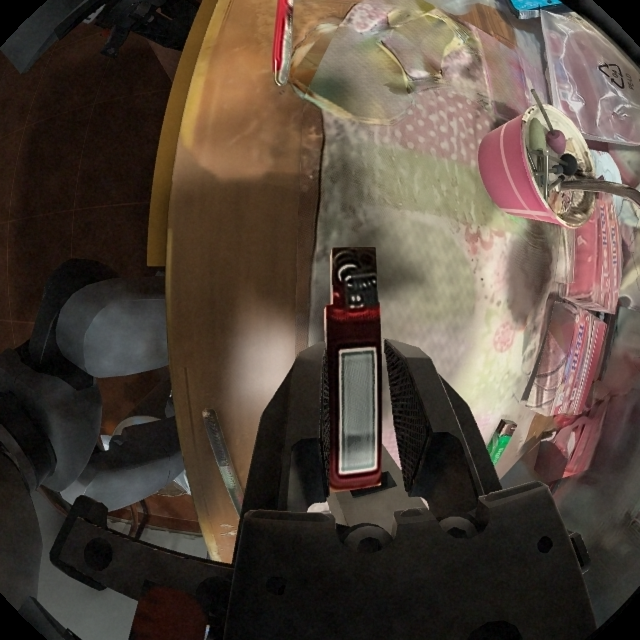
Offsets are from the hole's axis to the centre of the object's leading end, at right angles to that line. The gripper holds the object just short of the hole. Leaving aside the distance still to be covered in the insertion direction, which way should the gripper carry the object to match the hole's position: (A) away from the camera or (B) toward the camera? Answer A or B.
A

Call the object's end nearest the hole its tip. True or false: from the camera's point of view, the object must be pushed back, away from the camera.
True

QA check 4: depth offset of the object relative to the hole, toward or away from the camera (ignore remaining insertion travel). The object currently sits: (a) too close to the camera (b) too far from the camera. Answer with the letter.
a

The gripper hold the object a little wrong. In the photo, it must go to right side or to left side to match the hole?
Right side

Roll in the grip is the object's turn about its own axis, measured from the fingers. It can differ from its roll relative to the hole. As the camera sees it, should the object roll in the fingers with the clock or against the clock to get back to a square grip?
with the clock

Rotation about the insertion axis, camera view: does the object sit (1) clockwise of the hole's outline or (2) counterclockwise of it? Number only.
1

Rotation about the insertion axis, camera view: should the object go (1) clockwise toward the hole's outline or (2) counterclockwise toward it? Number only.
2

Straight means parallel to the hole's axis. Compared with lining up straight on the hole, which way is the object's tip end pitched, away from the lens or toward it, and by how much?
Toward the lens, 20°

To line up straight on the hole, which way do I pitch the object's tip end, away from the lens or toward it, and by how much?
Away from the lens, 20°

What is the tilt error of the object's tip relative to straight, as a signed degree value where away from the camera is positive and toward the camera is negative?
-20°
